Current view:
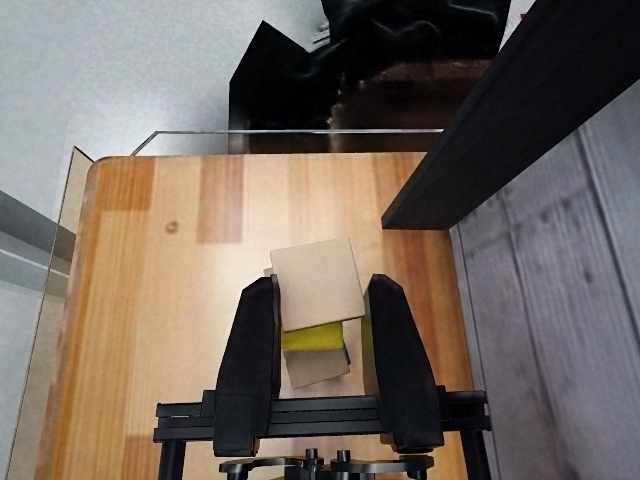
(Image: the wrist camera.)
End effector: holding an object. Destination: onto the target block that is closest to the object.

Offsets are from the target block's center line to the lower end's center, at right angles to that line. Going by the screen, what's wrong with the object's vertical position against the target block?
It's high

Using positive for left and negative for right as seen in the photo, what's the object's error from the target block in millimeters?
-3 mm

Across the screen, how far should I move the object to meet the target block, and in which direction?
3 mm to the left

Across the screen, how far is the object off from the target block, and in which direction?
3 mm to the right

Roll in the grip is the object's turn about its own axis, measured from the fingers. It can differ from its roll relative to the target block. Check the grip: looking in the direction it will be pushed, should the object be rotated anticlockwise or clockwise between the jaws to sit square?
It should be rotated clockwise between the jaws.

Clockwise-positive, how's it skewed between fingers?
-10.8°

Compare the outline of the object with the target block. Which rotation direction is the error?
Counterclockwise

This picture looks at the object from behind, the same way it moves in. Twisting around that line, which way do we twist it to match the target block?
Clockwise.
